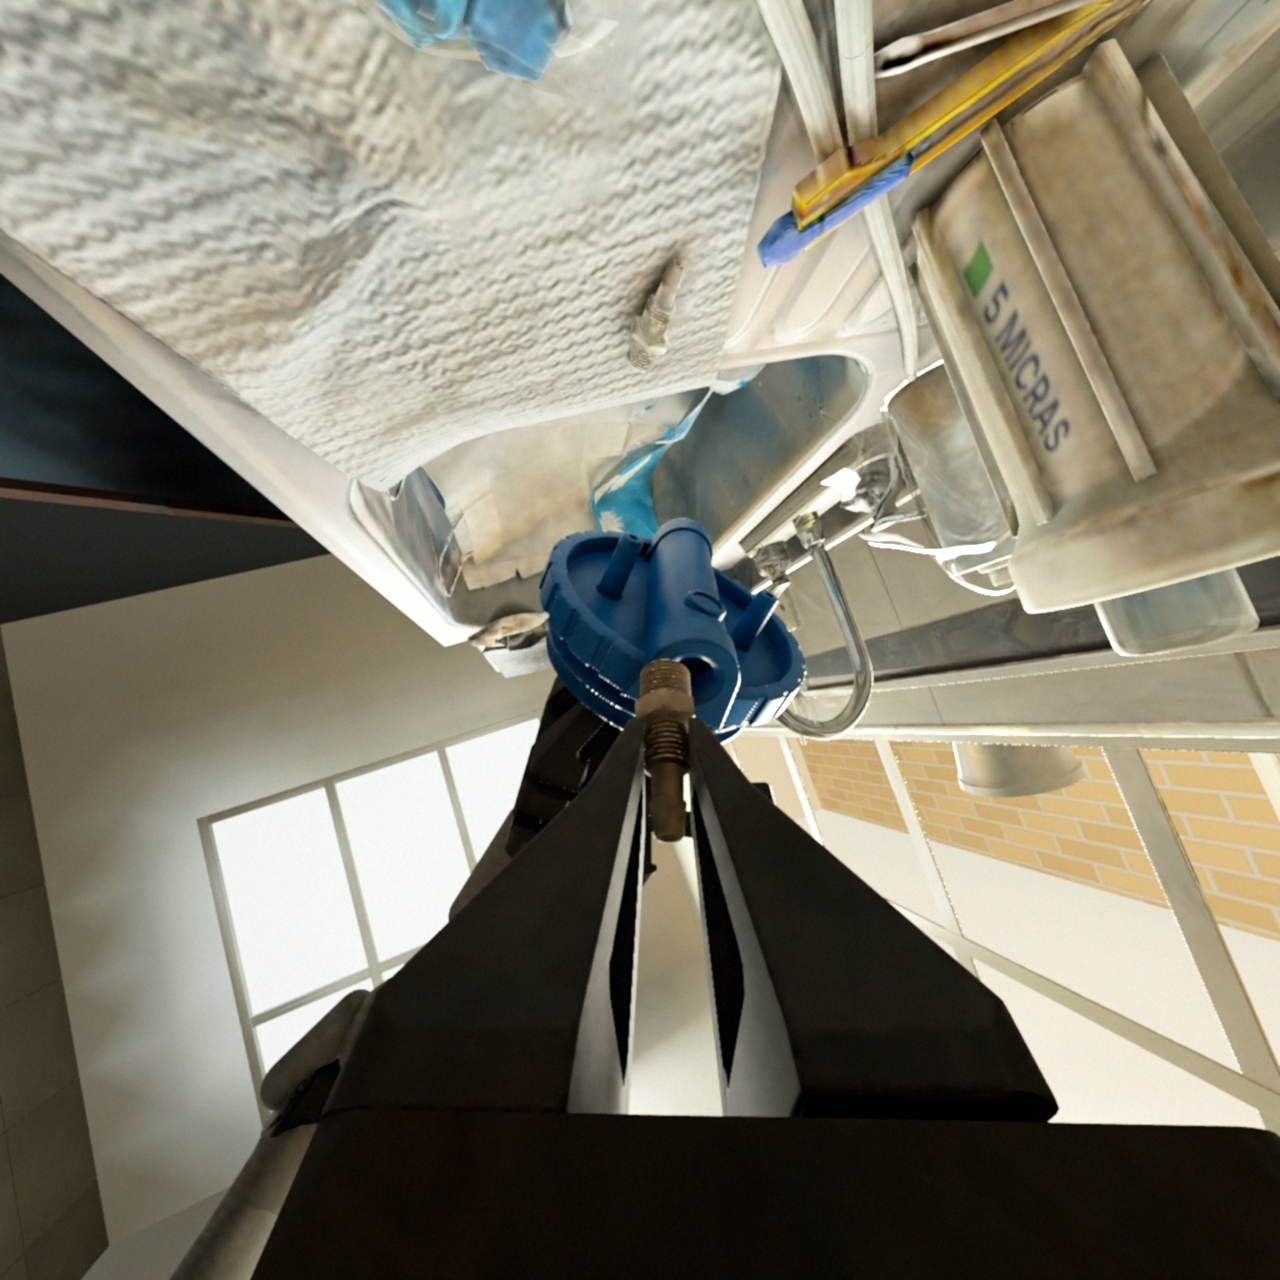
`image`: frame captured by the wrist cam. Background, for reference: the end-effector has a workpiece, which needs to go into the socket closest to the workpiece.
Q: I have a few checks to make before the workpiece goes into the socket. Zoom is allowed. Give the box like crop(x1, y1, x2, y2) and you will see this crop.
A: crop(460, 520, 810, 870)
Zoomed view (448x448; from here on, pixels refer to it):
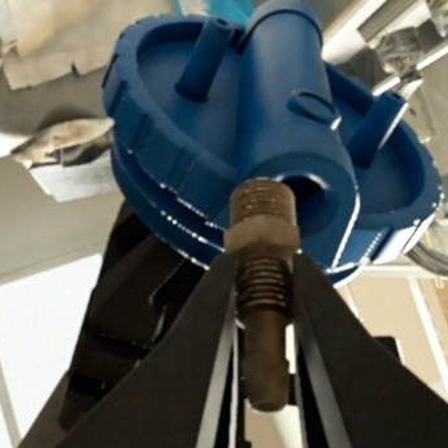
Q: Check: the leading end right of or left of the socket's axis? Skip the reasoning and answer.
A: left
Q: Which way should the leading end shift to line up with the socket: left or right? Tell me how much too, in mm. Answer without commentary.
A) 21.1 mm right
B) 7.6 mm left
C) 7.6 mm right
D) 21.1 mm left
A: C
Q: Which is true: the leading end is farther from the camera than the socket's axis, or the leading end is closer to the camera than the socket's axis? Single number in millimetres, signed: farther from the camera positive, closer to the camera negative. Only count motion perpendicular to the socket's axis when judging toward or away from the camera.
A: -8.5
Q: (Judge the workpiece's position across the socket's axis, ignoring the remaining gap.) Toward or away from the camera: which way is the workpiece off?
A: Toward the camera
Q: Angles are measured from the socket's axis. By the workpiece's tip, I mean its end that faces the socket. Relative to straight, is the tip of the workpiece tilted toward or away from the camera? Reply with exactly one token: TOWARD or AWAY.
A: TOWARD
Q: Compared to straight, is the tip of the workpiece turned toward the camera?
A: Yes
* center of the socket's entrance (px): (297, 205)
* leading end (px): (262, 197)
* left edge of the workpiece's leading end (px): (230, 199)
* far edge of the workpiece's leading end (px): (263, 217)
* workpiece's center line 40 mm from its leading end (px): (267, 380)
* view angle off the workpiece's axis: 49°
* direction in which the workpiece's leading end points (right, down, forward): [0.02, -0.70, 0.71]
